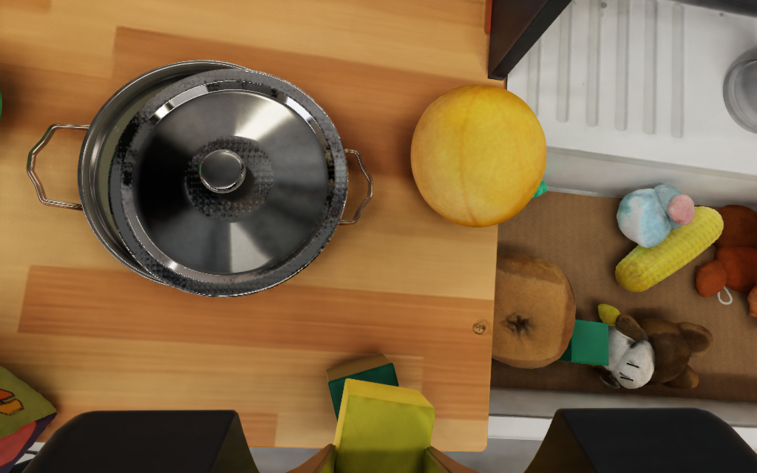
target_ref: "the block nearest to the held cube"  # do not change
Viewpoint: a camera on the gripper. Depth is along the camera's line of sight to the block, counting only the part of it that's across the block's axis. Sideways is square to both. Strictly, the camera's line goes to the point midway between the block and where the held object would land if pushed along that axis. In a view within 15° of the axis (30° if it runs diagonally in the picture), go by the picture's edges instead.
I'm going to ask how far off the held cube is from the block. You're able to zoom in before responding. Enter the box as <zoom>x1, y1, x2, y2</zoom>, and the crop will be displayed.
<zoom>280, 303, 450, 473</zoom>
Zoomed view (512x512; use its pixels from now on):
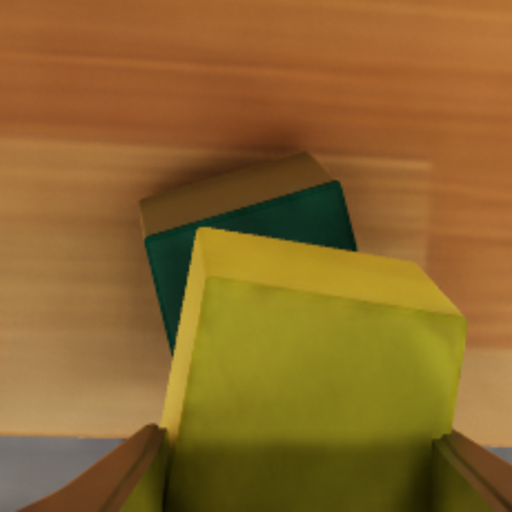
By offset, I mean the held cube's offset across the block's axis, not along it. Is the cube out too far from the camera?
Yes
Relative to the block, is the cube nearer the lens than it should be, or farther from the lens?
Farther
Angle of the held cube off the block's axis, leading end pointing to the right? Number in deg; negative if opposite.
1.5
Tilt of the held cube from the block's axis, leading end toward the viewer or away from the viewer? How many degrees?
1.8 deg away
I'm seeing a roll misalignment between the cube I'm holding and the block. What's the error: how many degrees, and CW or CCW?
24.2° CW
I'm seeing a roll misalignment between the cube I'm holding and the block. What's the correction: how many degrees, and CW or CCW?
24.2° CCW
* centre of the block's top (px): (268, 310)
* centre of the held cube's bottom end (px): (288, 359)
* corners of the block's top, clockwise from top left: (142, 235), (343, 179), (392, 384), (190, 446)
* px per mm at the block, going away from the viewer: 7.2
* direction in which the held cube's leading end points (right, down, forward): [-0.11, 0.13, 0.99]
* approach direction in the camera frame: [-0.15, 0.11, 0.98]
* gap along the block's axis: 14.7 mm
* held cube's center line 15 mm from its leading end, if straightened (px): (305, 399)
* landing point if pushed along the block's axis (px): (273, 326)
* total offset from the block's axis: 2.3 mm
